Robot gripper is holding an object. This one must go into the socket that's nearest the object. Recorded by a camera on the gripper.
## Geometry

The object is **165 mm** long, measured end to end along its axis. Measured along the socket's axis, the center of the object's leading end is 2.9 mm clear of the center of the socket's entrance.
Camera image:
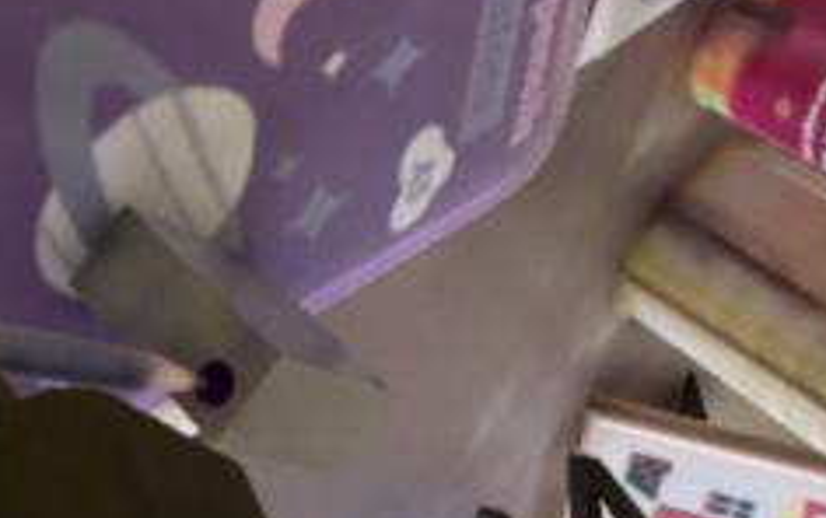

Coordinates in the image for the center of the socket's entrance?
[214, 383]
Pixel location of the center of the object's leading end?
[206, 383]
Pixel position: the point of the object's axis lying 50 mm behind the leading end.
[46, 356]
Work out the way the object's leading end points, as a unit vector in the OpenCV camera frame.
[0.52, 0.25, 0.82]
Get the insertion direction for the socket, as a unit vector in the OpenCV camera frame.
[0.61, 0.31, 0.73]
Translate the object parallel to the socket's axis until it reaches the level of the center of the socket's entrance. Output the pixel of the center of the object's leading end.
[214, 386]
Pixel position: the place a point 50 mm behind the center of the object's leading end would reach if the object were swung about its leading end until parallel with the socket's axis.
[20, 331]
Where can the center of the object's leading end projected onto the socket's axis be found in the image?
[205, 381]
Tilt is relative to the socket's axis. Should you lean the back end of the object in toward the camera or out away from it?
away
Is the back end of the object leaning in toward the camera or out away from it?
toward
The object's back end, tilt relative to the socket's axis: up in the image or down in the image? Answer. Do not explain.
Down
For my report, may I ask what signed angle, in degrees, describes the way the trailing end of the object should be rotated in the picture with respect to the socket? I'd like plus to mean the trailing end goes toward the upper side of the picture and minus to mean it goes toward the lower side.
+3°
